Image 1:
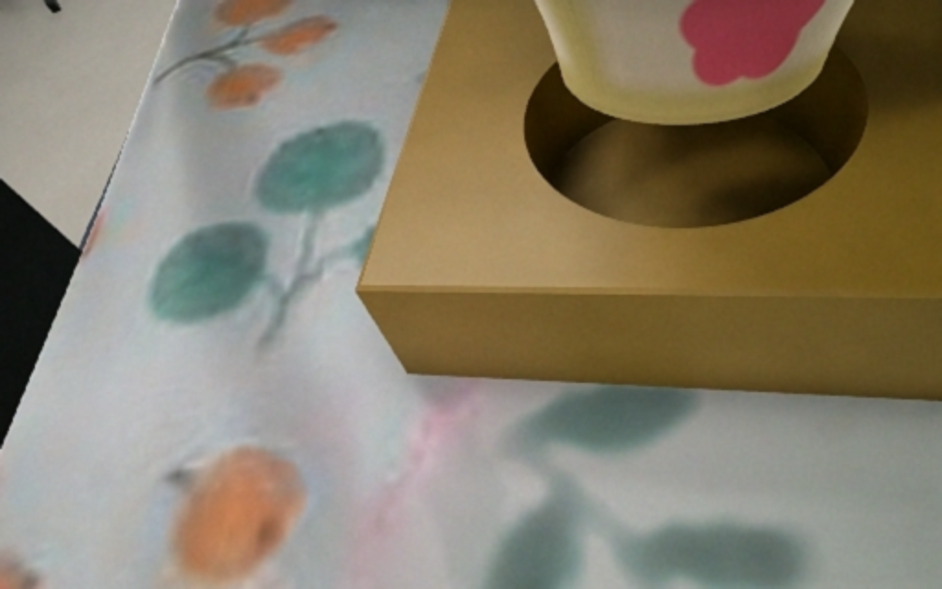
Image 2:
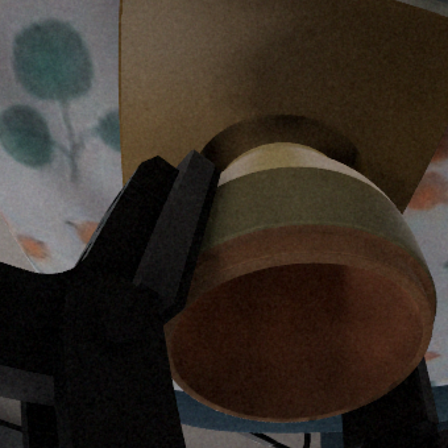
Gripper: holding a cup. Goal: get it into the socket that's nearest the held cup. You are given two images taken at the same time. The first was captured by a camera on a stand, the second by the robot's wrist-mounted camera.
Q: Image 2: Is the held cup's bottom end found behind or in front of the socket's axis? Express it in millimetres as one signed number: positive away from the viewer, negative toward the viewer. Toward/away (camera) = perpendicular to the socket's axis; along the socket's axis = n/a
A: -1.3
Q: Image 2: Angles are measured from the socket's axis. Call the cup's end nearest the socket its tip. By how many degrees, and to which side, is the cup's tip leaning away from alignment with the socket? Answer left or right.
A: 4 degrees, left
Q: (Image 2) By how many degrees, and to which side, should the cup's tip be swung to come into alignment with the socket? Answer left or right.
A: 4 degrees, right
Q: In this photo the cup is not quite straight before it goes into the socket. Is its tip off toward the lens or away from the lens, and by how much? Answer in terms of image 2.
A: Away from the lens, 11°
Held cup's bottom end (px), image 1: [686, 64]
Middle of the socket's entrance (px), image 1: [683, 103]
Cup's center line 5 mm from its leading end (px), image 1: [687, 34]
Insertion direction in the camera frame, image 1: [0.23, 0.57, 0.79]
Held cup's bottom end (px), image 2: [281, 204]
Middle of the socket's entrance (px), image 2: [280, 192]
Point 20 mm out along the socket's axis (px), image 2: [279, 240]
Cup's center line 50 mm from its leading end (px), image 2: [296, 336]
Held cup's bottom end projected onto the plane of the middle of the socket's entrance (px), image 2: [281, 189]
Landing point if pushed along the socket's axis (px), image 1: [684, 98]
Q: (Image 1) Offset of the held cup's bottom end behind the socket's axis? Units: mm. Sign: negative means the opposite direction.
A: +1.4
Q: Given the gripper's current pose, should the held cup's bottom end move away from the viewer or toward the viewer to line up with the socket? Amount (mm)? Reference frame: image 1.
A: Toward, 1.4 mm
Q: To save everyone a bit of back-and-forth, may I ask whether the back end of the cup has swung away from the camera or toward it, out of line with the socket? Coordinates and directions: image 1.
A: Away
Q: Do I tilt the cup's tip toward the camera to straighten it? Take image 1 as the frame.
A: No.
